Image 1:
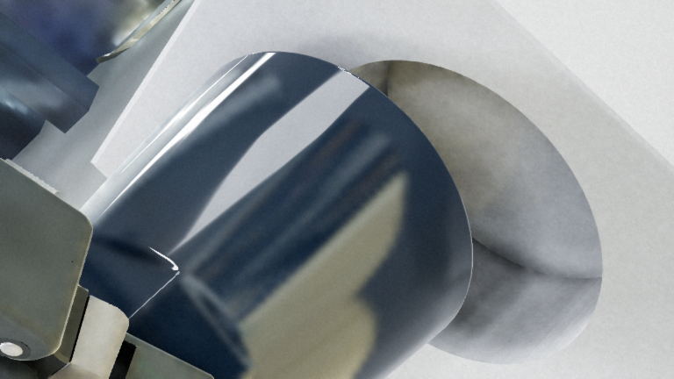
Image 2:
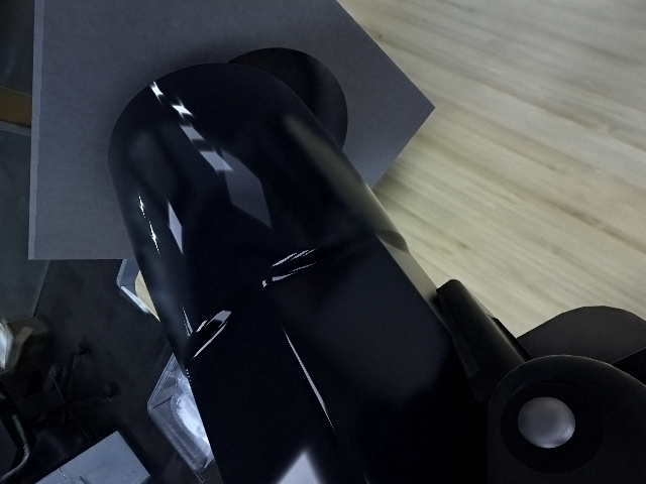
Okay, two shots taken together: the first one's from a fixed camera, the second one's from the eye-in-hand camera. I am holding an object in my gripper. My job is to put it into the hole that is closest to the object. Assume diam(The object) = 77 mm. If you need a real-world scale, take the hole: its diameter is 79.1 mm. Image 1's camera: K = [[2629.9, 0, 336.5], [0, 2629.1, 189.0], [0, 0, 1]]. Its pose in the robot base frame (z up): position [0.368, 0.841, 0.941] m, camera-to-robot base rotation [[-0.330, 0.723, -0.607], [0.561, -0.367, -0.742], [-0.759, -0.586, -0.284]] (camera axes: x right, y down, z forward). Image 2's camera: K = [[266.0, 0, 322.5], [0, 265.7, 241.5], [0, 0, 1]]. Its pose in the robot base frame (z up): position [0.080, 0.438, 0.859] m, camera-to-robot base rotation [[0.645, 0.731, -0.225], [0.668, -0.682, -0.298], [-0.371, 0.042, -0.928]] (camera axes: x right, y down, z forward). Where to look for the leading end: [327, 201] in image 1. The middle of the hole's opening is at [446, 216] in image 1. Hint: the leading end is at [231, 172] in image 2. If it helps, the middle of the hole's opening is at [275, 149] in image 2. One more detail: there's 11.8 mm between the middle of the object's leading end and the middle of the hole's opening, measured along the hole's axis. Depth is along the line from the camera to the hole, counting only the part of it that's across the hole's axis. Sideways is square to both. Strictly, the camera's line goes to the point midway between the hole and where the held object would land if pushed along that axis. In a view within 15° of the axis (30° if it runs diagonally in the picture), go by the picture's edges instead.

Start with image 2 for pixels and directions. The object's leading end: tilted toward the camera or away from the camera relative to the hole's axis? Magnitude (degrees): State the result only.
away, 0.5°

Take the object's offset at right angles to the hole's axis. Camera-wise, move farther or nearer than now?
Farther

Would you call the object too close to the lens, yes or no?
Yes

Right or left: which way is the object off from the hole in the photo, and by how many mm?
Left, 21 mm

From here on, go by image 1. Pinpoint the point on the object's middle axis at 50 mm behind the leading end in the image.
[196, 319]

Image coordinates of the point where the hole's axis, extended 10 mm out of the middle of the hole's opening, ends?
[422, 239]

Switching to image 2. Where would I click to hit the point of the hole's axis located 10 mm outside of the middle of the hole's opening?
[284, 161]

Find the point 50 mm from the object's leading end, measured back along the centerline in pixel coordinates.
[284, 267]

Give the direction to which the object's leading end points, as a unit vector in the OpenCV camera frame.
[-0.49, -0.70, 0.51]

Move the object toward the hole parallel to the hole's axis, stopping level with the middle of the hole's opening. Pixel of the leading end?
[222, 156]

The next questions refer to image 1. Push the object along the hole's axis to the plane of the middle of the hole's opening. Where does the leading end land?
[356, 175]

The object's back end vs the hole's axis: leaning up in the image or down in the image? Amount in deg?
up, 0.5°
